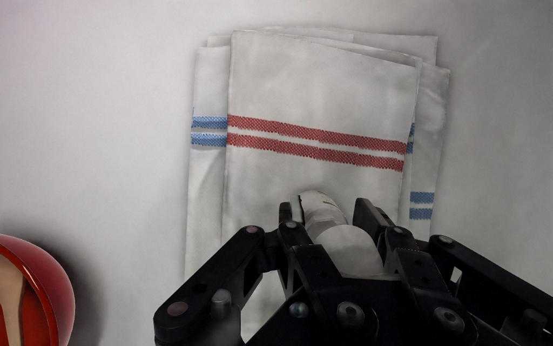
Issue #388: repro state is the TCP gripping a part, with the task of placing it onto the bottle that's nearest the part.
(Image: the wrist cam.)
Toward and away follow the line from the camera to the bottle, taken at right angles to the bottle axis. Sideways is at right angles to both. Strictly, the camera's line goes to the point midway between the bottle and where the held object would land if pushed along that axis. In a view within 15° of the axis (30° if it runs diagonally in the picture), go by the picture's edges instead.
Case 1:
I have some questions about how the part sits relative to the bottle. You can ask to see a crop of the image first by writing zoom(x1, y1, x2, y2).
zoom(300, 190, 420, 310)
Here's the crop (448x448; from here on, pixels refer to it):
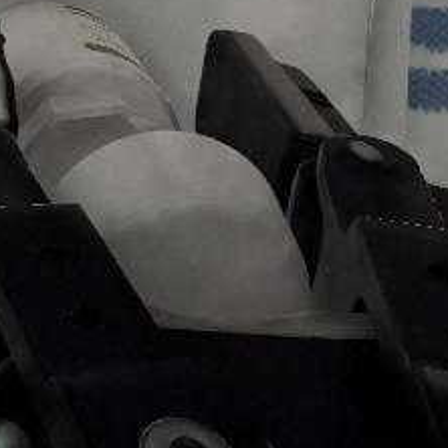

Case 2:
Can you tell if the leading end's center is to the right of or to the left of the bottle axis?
right

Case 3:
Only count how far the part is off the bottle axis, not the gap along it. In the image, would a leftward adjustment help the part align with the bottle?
Yes

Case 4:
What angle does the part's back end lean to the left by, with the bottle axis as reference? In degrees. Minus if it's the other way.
4

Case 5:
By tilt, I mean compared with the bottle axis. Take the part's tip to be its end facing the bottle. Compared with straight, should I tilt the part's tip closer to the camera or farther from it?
Farther from the camera.

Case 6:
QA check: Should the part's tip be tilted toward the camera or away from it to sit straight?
The tip should be tilted 6° away from the camera.

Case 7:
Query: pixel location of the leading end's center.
(157, 254)

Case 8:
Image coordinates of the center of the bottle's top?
(96, 188)

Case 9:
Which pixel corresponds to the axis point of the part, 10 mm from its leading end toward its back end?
(177, 297)

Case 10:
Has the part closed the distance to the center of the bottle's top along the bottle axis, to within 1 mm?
no

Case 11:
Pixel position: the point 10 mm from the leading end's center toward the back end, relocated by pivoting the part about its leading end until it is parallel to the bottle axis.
(177, 287)

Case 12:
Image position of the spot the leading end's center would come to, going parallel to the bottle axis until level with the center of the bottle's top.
(111, 181)

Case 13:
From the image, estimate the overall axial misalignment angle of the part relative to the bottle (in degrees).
7
